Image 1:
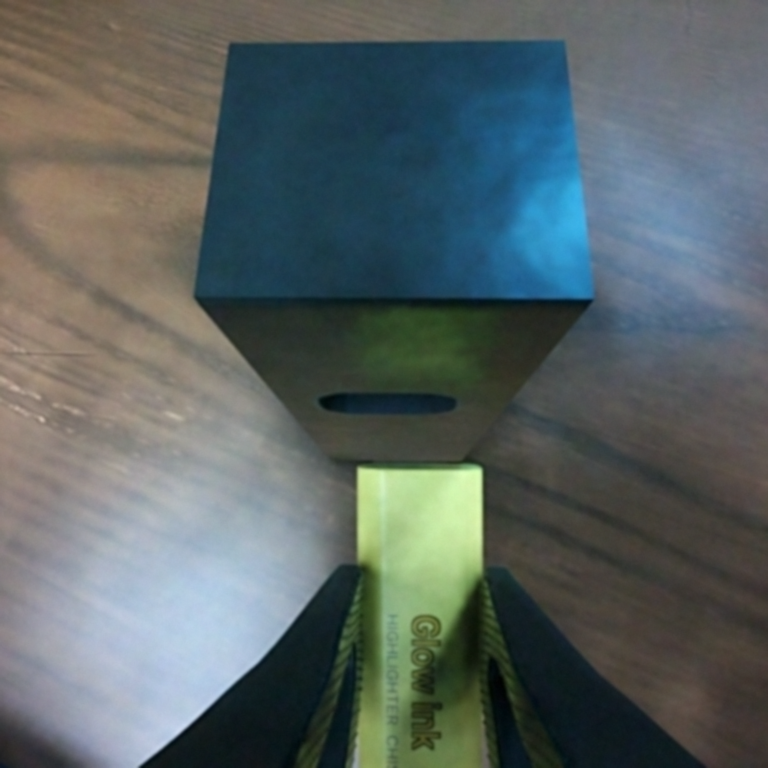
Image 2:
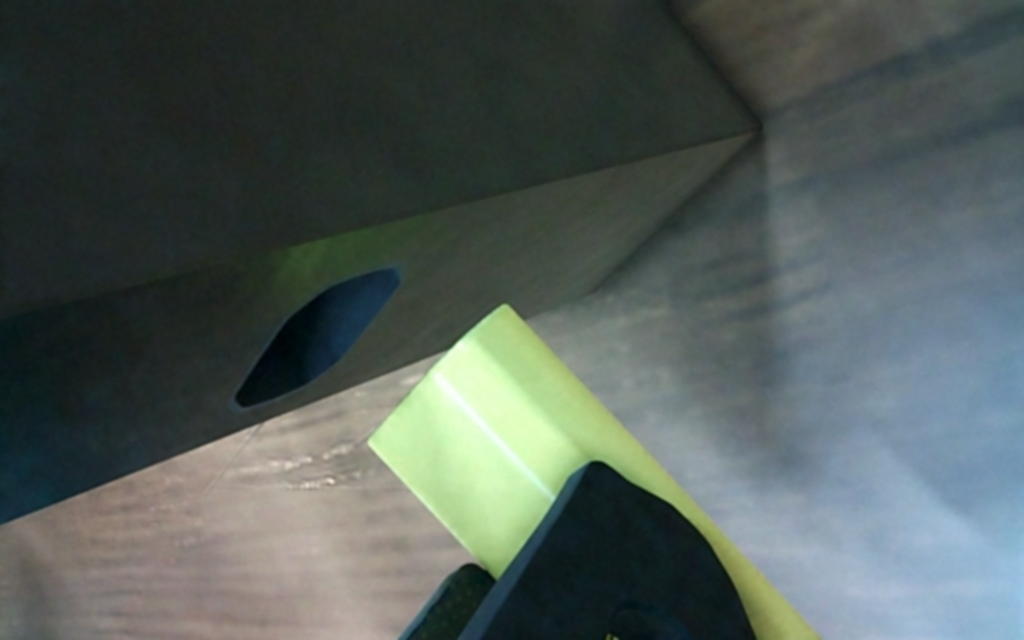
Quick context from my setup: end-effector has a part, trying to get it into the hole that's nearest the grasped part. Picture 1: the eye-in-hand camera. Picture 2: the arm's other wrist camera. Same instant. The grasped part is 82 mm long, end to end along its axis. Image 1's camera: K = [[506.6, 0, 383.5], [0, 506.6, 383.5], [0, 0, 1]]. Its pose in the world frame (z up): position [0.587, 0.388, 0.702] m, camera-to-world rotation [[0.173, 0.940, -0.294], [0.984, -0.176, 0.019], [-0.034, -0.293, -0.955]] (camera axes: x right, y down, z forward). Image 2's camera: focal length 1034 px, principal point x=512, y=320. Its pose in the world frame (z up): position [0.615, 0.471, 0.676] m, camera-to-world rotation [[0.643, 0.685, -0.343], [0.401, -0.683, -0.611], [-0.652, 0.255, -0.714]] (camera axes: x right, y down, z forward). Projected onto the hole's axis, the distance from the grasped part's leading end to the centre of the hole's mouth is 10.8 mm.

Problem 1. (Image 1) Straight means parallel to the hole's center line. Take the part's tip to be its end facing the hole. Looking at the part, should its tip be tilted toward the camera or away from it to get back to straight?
away

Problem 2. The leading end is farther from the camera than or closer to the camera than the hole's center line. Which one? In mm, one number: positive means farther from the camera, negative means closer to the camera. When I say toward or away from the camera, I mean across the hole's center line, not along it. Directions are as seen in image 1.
6.1

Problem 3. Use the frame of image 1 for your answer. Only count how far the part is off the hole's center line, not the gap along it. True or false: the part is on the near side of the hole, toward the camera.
False

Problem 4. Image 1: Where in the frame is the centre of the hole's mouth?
x=387, y=404

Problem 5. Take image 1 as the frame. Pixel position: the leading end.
x=419, y=466

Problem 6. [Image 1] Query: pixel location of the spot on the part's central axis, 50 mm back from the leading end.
x=419, y=732

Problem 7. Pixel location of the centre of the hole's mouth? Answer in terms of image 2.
x=316, y=340

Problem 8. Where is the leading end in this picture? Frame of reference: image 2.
x=433, y=375

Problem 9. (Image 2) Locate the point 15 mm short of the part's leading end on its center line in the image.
x=528, y=475

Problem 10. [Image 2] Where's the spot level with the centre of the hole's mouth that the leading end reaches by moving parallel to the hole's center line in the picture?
x=381, y=296

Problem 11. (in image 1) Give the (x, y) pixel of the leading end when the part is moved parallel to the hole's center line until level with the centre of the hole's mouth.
x=419, y=412

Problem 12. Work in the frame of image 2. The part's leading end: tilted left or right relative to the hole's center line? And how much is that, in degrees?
Left, 10°

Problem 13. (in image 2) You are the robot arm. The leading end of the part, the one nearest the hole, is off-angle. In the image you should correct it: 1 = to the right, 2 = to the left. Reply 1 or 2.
1

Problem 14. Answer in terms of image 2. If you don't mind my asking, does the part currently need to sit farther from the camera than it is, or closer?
farther

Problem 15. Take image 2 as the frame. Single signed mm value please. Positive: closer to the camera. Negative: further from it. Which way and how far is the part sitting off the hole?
0.9
